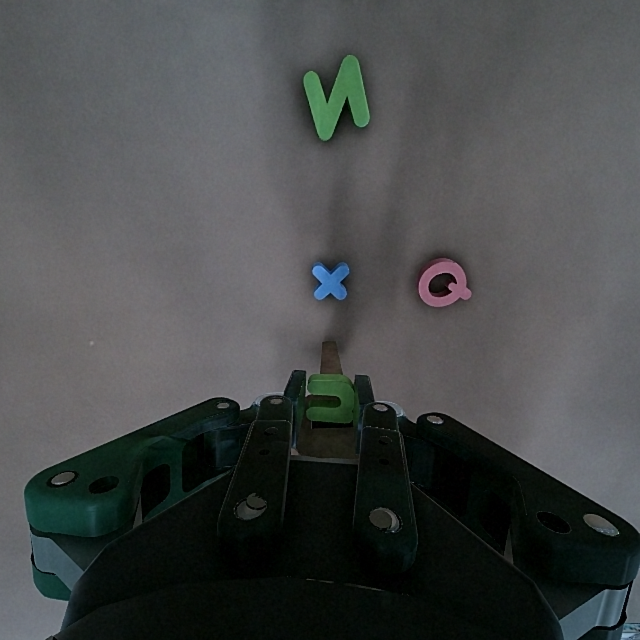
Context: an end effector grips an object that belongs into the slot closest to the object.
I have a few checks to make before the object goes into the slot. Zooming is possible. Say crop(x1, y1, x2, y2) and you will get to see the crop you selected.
crop(280, 350, 390, 460)
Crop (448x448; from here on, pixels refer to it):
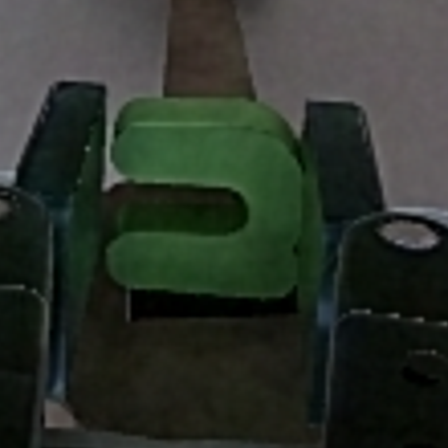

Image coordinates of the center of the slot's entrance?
(222, 290)

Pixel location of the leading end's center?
(207, 281)

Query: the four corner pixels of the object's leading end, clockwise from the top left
(126, 261), (289, 265), (293, 301), (121, 297)

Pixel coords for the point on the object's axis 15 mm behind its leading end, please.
(208, 172)

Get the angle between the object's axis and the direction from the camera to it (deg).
59

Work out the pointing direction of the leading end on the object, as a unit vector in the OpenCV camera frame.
[0.00, 0.97, 0.23]

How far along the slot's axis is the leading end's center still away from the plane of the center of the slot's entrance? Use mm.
4.8 mm

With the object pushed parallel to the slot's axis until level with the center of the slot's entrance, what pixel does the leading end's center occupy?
(208, 308)

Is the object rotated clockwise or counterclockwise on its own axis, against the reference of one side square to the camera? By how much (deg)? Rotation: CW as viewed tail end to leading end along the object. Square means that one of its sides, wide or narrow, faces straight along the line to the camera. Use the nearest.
0°

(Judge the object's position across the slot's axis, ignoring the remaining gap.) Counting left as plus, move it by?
-1.9 mm

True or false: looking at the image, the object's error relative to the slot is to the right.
False

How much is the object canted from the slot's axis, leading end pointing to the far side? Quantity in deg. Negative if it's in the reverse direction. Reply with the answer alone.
-14

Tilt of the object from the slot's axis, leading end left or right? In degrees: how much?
1° left

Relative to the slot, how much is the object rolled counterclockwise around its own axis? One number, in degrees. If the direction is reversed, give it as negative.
-3

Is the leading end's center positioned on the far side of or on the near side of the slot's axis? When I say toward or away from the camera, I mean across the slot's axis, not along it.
Near side
